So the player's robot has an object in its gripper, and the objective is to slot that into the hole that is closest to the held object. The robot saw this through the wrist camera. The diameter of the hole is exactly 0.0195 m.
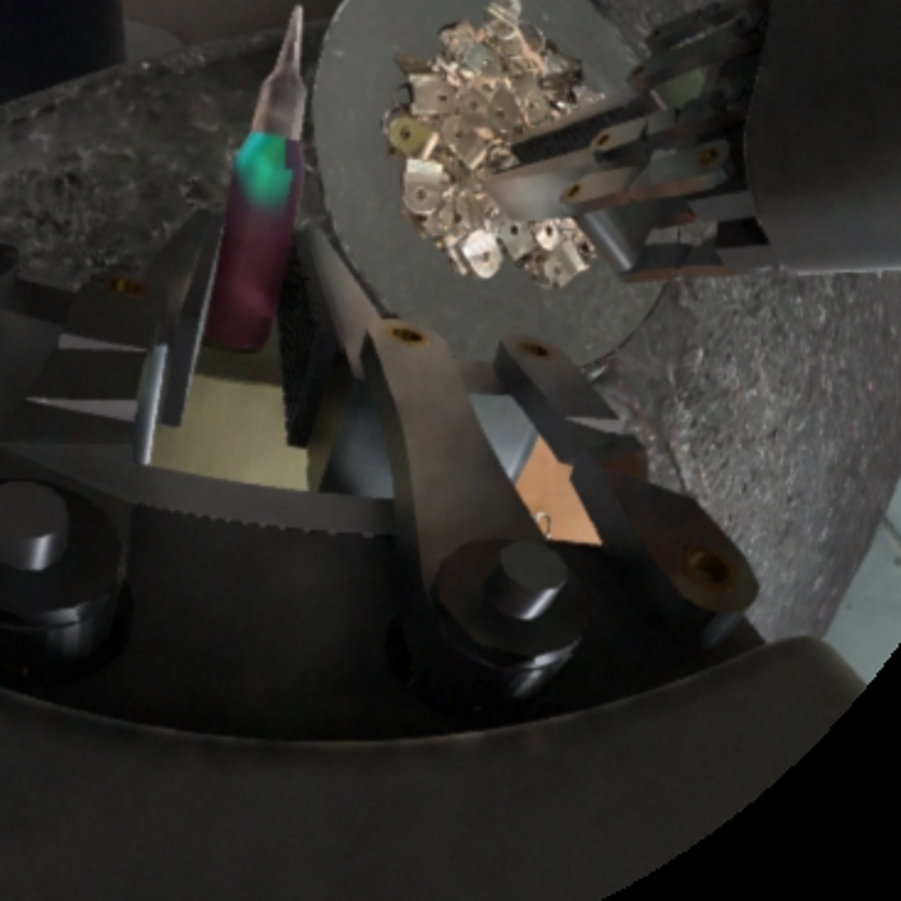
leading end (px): (236, 336)
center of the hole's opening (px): (226, 342)
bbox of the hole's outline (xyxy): [190, 332, 261, 353]
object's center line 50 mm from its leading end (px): (274, 140)
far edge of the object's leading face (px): (238, 327)
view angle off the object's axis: 72°
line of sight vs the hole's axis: 76°
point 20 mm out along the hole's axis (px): (239, 271)
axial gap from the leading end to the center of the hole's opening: 4.7 mm
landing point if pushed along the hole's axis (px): (232, 354)

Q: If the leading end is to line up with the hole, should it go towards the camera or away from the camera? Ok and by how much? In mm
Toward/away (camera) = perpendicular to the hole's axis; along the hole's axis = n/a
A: Unclear from this view: somewhere between 5.0 mm away and 17.0 mm away. I'd look again from closer, or from another side.

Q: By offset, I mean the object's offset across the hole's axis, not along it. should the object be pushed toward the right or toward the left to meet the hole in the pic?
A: toward the left
